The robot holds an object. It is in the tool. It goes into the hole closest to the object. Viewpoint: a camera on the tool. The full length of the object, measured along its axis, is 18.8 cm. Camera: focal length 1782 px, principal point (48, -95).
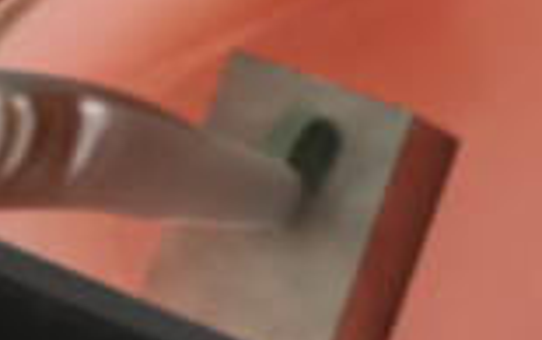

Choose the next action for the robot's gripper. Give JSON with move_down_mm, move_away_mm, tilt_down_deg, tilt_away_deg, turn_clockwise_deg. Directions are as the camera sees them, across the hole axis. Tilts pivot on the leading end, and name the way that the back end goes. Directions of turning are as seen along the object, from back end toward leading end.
{"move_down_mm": -6.2, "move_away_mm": -1.1, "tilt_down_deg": -4, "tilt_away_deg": 3, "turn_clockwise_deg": 0}
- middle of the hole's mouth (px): (299, 149)
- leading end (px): (272, 192)
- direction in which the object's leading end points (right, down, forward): [0.39, 0.17, 0.91]
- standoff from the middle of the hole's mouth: 1 mm
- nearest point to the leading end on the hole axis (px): (296, 148)
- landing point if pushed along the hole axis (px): (275, 193)
